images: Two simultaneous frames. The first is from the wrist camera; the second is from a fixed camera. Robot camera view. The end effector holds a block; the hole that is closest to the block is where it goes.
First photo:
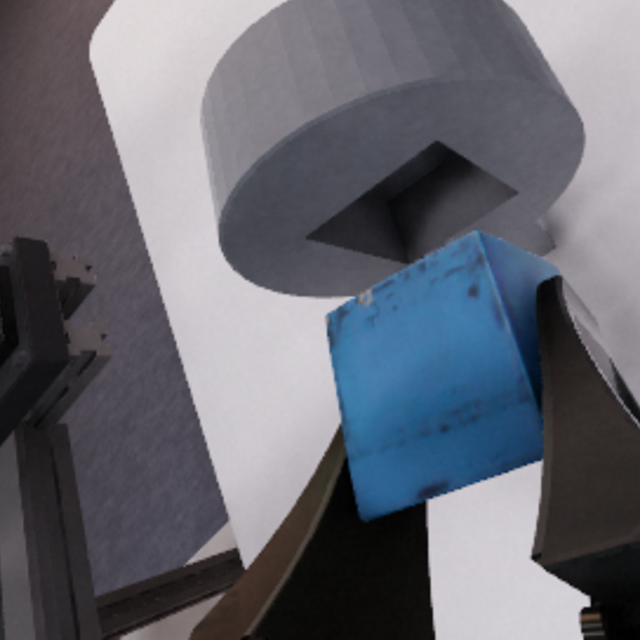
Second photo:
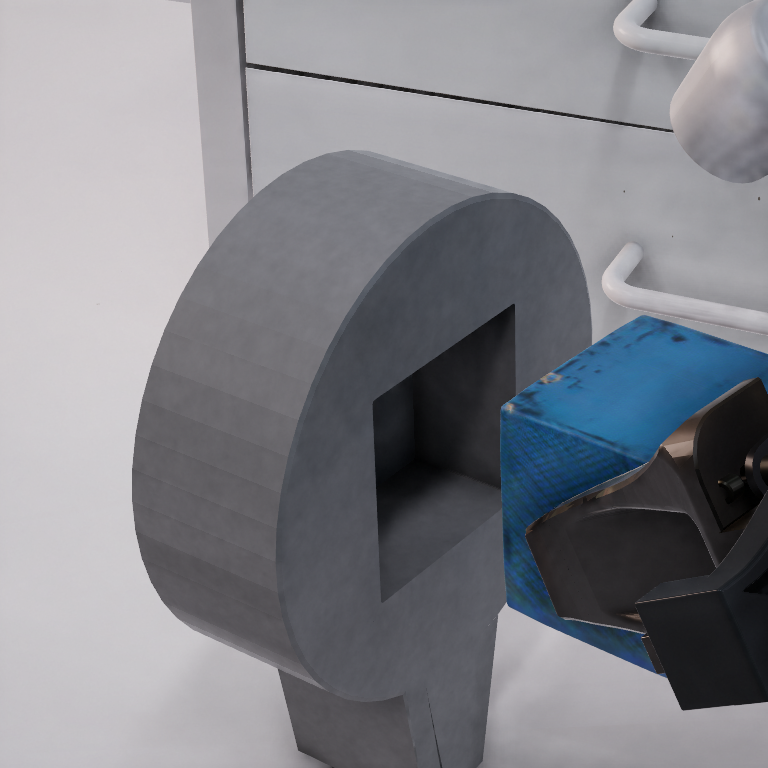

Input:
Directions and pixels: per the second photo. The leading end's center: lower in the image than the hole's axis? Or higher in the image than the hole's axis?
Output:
higher

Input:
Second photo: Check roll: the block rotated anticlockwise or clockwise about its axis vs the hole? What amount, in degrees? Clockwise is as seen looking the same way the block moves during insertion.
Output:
0°

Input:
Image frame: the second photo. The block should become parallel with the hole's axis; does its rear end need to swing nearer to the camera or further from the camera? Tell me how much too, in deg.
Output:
further, 4°

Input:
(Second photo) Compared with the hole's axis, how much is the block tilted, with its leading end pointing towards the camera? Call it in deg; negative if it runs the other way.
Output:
-4

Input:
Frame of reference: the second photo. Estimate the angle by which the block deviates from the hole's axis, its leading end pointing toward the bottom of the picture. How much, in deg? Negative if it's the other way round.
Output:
-1
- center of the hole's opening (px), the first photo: (420, 213)
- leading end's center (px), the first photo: (449, 287)
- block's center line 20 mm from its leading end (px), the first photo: (469, 355)
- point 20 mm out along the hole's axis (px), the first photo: (440, 266)
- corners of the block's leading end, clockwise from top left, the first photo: (321, 313), (477, 226), (558, 264), (431, 327)
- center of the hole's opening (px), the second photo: (448, 452)
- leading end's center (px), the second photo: (573, 458)
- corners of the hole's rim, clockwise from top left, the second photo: (372, 401), (515, 302), (516, 496), (381, 604)
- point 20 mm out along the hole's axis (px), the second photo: (523, 479)
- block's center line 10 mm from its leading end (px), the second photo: (611, 472)
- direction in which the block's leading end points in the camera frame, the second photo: [-0.75, -0.29, 0.59]
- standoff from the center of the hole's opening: 30.2 mm
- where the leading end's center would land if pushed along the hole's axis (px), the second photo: (459, 417)
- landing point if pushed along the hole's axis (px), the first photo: (417, 201)
